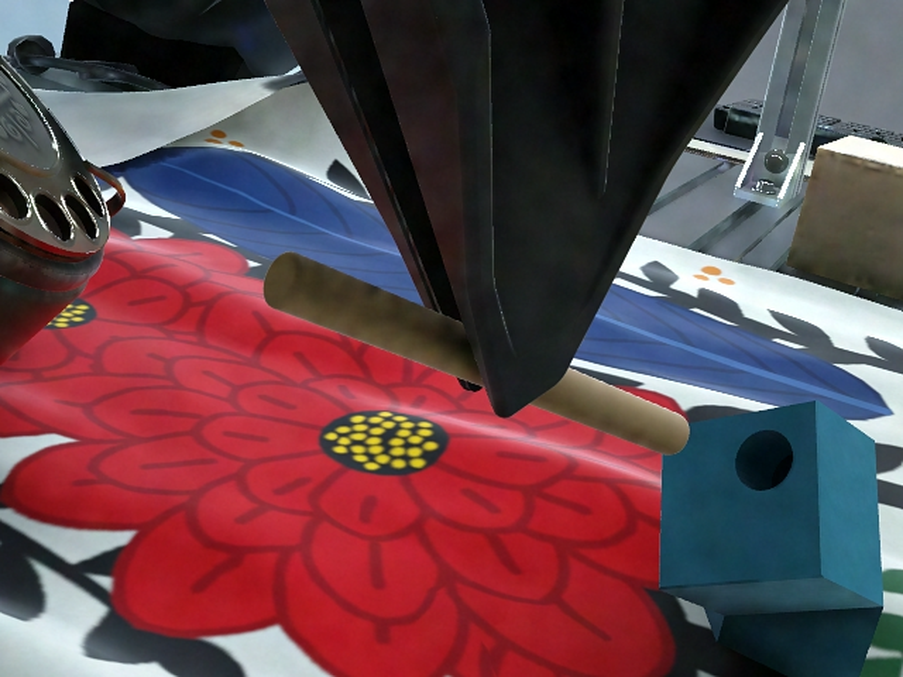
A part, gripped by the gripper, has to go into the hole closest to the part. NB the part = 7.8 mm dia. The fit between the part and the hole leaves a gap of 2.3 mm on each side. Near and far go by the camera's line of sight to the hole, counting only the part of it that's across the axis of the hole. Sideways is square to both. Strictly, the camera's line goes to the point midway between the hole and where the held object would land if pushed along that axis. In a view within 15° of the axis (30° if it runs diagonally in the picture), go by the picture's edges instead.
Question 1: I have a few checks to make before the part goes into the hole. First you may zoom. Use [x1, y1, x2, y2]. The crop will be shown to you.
[560, 290, 880, 610]
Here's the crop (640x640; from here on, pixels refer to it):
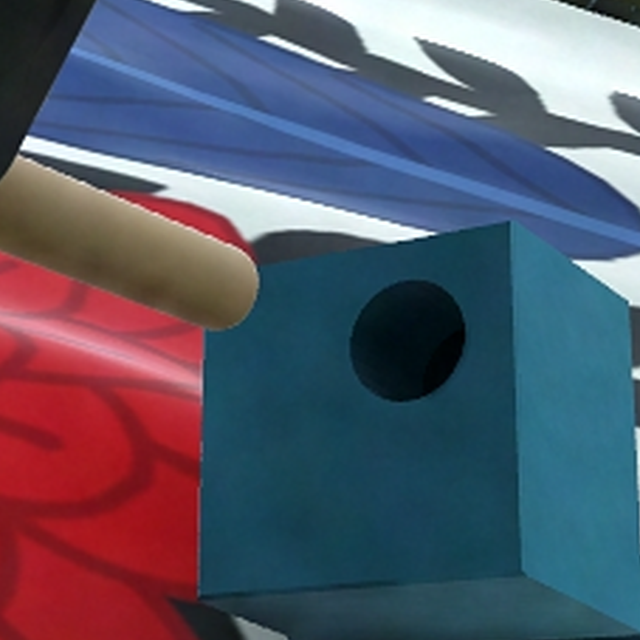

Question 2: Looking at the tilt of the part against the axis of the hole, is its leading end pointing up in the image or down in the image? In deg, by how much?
5 deg up

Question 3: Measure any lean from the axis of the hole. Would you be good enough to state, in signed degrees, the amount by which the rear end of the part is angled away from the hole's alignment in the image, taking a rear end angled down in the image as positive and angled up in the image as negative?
+5°

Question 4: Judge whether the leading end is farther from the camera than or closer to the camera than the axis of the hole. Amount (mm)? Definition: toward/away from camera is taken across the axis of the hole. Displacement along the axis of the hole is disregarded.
0.1 mm farther
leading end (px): [224, 289]
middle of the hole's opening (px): [406, 340]
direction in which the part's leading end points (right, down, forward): [0.69, 0.28, 0.66]
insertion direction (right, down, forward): [0.66, 0.36, 0.66]
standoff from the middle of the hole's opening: 28.7 mm
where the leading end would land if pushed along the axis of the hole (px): [383, 378]
